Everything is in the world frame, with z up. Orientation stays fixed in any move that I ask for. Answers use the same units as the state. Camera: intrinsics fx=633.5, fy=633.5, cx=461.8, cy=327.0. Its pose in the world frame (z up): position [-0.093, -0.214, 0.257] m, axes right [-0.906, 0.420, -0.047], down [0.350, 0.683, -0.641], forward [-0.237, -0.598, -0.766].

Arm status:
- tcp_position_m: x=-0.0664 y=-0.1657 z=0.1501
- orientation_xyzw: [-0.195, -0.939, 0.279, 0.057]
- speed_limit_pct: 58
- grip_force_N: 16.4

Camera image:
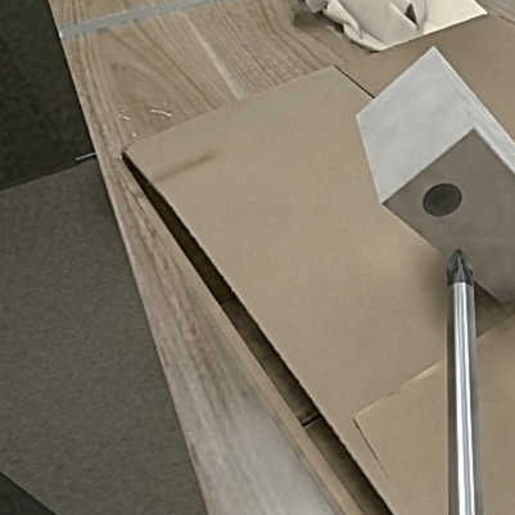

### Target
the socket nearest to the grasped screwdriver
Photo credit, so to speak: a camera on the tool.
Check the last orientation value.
[-0.195, -0.939, 0.279, 0.057]

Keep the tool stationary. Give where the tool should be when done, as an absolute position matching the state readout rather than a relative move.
x=-0.0664 y=-0.1657 z=0.1501
